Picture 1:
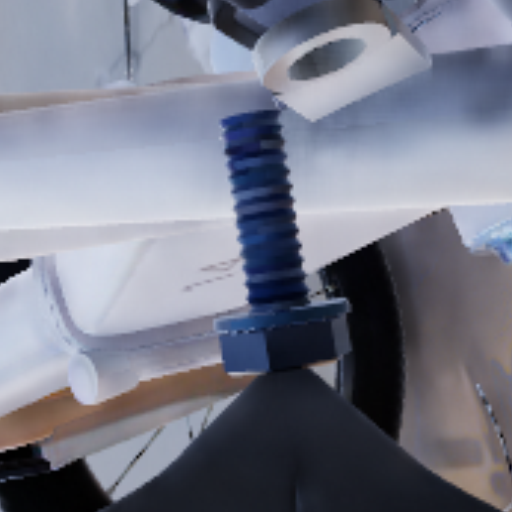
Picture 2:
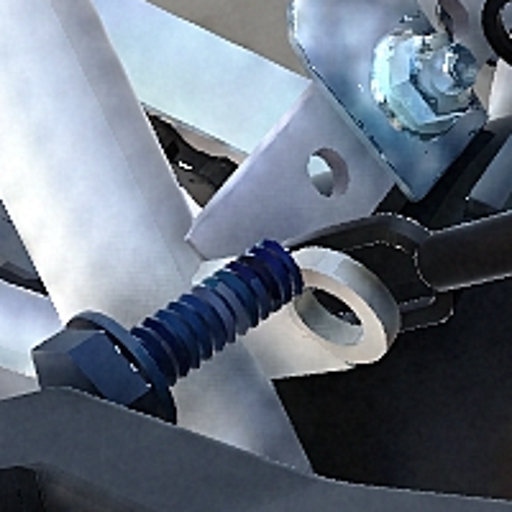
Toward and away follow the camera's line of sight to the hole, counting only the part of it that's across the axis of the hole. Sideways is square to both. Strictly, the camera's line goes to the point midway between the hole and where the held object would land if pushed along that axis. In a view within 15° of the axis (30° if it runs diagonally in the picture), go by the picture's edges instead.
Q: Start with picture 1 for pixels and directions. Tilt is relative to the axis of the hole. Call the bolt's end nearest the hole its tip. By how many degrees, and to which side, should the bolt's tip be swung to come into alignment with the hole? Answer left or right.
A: 11 degrees, left

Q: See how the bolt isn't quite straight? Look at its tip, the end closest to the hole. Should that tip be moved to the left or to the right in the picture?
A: Left

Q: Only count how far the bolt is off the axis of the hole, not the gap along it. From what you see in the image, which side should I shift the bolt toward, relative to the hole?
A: The right

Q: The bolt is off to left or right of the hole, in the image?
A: Left

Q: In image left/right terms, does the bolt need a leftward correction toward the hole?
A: No

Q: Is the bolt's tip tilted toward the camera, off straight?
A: Yes.
